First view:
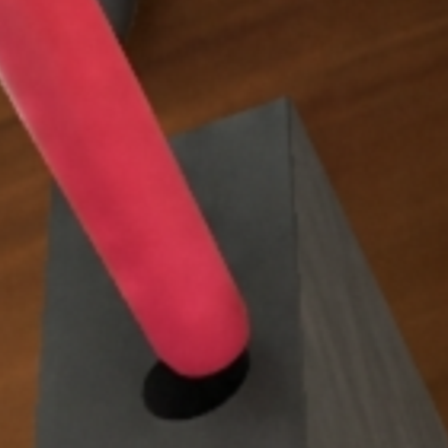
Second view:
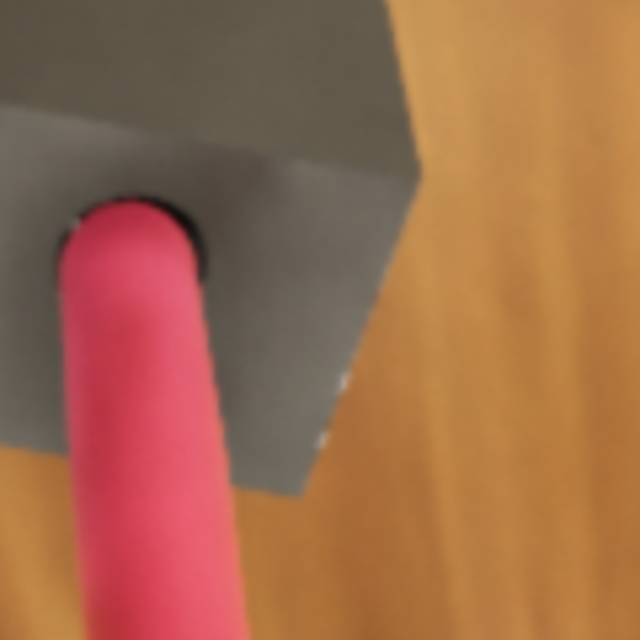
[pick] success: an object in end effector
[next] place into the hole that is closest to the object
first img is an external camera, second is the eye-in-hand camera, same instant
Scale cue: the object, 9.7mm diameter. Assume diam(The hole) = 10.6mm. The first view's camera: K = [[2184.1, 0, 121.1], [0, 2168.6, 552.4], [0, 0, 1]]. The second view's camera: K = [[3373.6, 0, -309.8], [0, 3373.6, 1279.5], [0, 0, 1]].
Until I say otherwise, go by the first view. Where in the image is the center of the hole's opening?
x=195, y=376
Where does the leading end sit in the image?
x=212, y=352
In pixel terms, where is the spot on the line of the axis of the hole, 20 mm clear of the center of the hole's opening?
x=102, y=214
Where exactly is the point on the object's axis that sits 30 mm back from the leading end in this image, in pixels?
x=75, y=93
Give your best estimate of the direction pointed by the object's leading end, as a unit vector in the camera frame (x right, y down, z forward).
[0.39, 0.63, 0.67]
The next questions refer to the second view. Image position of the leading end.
x=124, y=245
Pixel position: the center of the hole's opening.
x=130, y=265
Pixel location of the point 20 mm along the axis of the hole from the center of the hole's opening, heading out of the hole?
x=145, y=433
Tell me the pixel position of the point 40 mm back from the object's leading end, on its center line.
x=161, y=595
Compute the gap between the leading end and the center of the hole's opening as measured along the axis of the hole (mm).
1.3 mm
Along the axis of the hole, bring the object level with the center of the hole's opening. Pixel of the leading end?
x=123, y=235
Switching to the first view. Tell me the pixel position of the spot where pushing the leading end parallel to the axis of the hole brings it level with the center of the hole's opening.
x=217, y=361
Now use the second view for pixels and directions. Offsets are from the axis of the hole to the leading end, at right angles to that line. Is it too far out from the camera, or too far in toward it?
Too far in toward the camera, 2.4 mm.
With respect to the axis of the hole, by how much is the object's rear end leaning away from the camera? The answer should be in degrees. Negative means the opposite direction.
-1.0
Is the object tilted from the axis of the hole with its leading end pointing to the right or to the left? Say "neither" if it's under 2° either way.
neither
